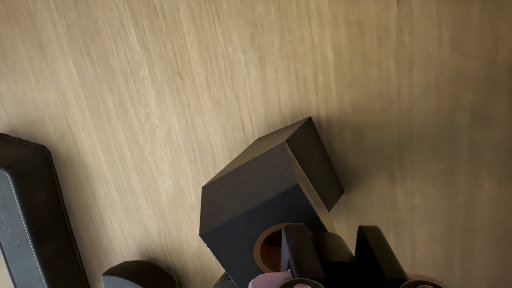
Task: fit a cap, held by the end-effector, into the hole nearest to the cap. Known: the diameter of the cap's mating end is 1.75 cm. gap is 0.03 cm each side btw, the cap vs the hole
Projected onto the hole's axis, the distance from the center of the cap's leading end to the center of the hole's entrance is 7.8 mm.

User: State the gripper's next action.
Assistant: Swing the cap's tail end 7° away from the camera, pivoting on its leading end. Shift the cap 0.0125 m left and 0.0009 m away from the camera. Then guide it straight in.

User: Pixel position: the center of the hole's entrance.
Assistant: [286, 251]

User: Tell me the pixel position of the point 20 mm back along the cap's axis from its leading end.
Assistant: [335, 285]

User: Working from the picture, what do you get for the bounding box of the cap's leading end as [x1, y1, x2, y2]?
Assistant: [301, 231, 348, 274]

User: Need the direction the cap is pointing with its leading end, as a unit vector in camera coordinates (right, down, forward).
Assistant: [-0.04, -0.28, 0.96]

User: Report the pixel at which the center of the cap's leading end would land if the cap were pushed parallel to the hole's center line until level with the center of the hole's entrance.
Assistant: [320, 240]
